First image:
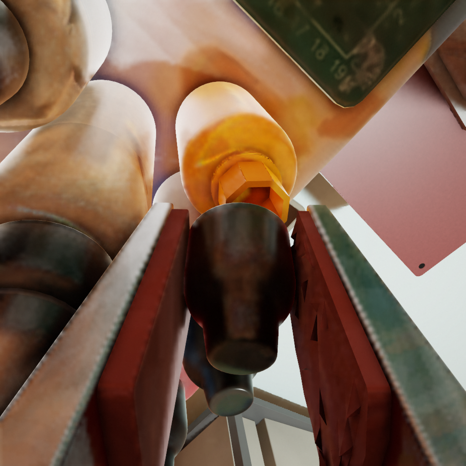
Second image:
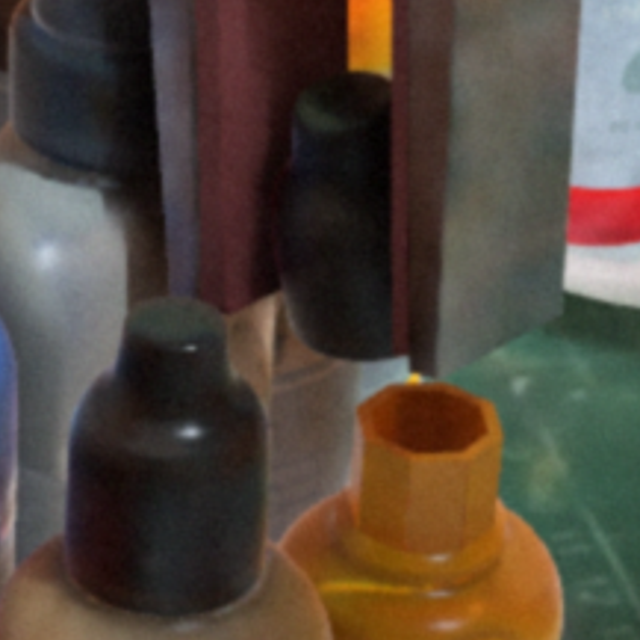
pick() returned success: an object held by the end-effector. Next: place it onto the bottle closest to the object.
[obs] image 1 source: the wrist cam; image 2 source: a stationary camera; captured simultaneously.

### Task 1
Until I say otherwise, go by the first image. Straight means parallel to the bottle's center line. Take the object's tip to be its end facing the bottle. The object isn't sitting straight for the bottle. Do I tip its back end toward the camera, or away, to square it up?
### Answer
Toward
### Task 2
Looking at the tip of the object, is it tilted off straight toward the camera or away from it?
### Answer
Toward
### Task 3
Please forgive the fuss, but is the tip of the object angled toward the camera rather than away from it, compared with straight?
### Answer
Yes
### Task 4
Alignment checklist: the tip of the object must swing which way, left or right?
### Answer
left
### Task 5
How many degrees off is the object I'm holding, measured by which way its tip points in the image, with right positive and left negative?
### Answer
12.2°
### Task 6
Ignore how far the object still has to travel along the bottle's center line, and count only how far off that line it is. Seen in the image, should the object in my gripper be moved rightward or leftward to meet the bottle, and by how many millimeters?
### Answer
Rightward, 6 mm
